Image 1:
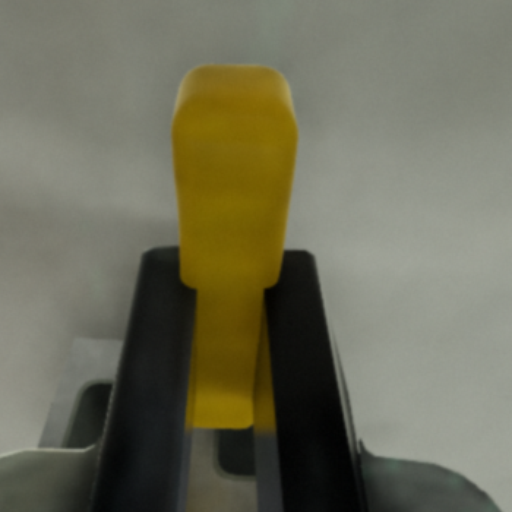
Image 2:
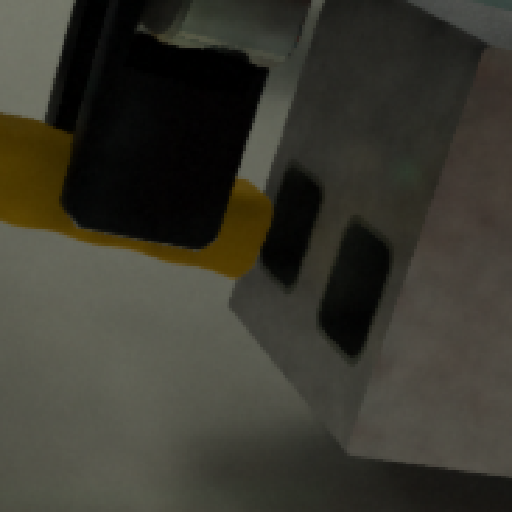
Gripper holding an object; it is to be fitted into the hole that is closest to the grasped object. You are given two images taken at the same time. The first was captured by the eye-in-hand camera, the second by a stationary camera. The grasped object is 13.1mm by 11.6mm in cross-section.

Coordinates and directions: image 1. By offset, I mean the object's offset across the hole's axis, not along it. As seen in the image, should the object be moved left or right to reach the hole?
Right

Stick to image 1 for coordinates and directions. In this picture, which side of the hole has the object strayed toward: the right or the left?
It has strayed toward the left.

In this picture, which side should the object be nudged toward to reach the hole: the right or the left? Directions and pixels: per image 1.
It should be nudged toward the right.

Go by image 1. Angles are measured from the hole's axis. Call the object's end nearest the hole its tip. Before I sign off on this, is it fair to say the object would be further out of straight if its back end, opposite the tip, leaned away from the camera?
No

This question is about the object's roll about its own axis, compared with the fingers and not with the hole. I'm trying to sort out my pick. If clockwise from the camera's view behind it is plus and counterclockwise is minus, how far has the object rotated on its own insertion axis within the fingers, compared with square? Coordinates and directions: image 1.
2°

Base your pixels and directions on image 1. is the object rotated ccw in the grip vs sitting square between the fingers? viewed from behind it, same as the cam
no
